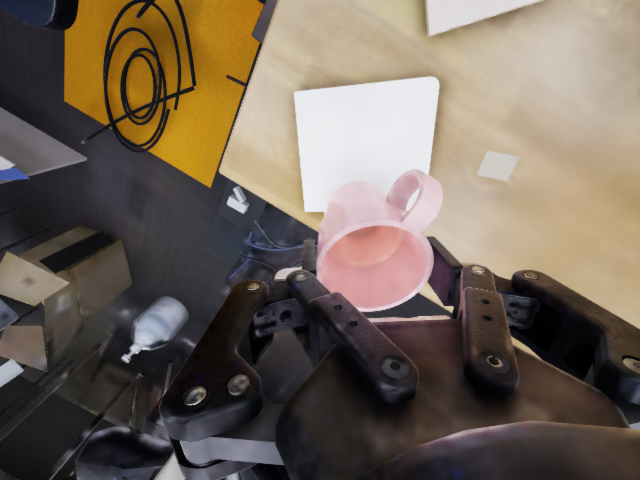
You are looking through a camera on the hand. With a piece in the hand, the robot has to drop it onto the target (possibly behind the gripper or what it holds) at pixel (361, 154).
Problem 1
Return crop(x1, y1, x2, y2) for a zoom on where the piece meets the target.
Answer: crop(200, 10, 570, 380)
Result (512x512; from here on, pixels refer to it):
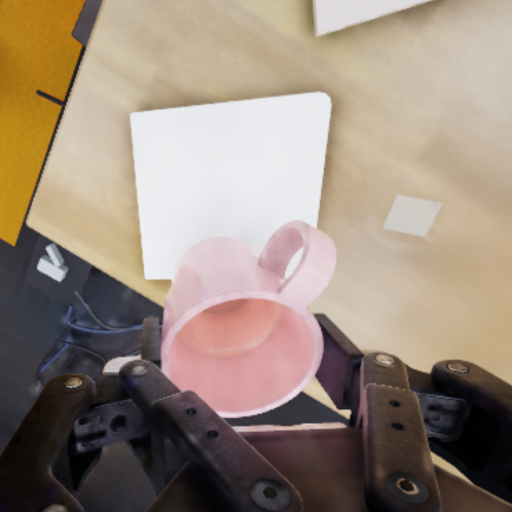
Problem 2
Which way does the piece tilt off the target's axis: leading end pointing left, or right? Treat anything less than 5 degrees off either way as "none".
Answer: Left
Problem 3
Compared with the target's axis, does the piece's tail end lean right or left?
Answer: Right
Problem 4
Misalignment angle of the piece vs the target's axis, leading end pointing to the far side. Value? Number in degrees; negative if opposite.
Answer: -1
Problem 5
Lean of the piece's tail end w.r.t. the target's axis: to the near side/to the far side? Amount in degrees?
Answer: 1 degree to the far side
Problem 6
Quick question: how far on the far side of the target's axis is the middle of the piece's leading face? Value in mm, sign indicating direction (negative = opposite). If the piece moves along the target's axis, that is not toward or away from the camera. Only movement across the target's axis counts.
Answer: 32.3
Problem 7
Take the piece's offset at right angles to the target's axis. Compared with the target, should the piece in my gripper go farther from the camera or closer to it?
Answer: It should go closer to the camera.
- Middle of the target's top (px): (224, 200)
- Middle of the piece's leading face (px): (217, 278)
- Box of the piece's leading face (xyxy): [171, 235, 263, 316]
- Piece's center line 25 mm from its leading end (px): (224, 304)
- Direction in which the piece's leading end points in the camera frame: [-0.03, -0.56, 0.83]
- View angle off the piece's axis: 30 degrees
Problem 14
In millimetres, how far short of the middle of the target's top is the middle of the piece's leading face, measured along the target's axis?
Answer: Unclear from nearly end-on: roughly 14 to 37 mm. A side view would help.
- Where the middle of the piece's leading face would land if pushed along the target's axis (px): (222, 260)
